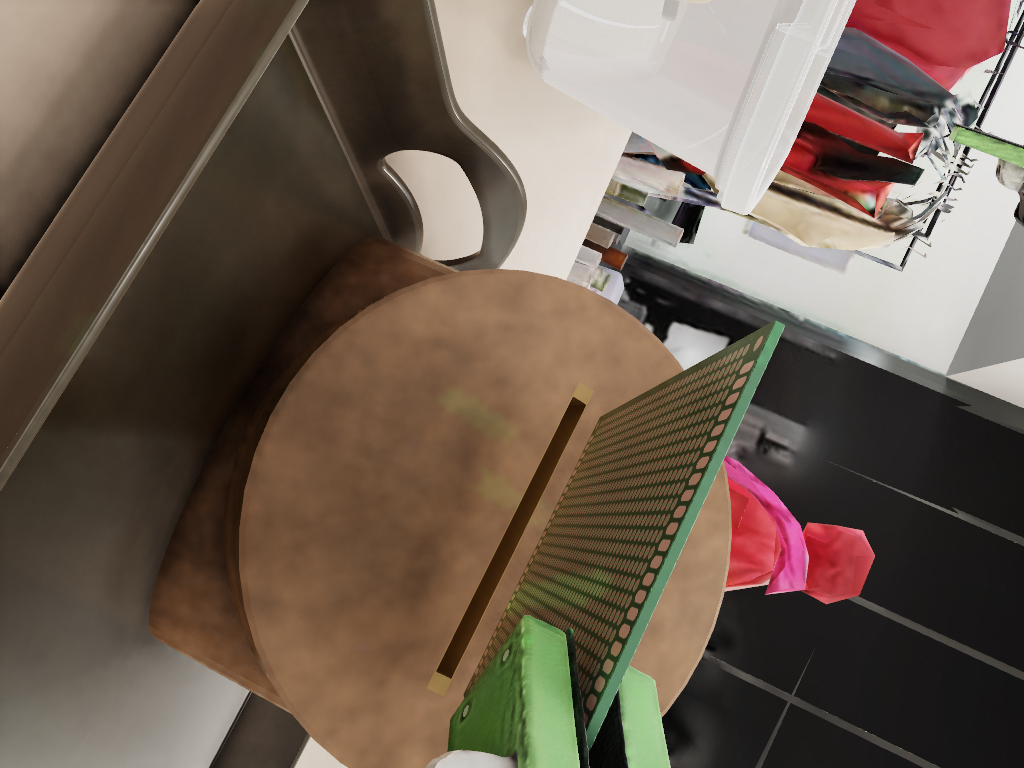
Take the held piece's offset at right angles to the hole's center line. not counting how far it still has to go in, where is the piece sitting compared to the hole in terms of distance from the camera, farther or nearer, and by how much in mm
farther, 2.0 mm
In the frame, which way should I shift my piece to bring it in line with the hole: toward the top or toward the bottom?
top
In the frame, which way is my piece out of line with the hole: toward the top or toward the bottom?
bottom
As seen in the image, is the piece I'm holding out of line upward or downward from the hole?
downward
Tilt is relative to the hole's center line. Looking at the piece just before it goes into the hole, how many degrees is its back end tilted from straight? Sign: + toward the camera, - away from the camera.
+18°
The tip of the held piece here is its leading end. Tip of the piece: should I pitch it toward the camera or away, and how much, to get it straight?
Toward, 18°
